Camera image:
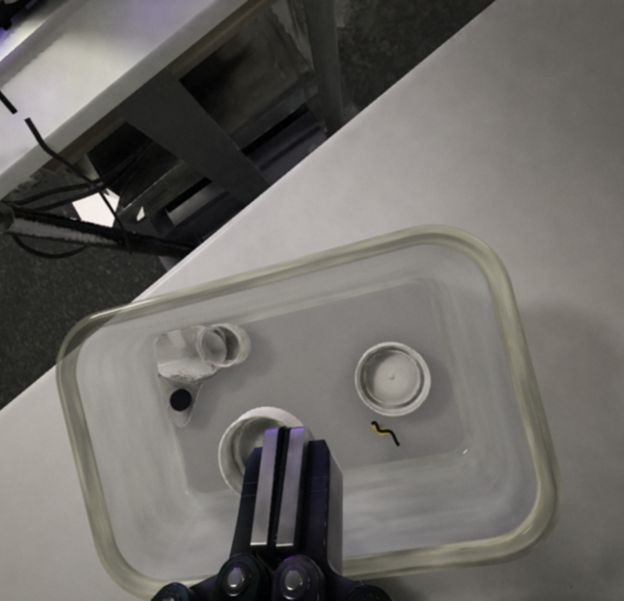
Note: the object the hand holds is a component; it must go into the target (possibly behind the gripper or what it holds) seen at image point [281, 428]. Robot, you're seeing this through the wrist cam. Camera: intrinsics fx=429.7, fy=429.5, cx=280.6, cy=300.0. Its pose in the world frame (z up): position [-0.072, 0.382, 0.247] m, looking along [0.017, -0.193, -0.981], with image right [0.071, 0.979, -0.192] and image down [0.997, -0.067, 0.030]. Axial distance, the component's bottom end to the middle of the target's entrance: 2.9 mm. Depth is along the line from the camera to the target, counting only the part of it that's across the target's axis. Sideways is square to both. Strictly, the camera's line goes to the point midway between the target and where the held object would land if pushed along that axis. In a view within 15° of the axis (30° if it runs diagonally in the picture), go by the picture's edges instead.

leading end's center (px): (270, 449)
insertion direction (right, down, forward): [0.19, -0.03, 0.98]
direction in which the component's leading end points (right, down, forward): [0.23, -0.07, 0.97]
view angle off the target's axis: 21 degrees
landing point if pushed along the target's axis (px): (272, 446)
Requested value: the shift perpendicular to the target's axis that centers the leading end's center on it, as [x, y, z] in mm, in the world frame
[-6.8, 3.9, 0.0]
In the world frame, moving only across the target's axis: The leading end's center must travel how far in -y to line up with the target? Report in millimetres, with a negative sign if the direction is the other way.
-3.9
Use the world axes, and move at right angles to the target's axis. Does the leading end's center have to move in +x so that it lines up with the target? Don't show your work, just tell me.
no
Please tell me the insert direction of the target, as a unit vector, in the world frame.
[0.00, 0.00, -1.00]
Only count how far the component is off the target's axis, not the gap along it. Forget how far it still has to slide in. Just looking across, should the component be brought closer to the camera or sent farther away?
closer
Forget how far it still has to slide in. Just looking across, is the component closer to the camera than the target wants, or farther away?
farther away
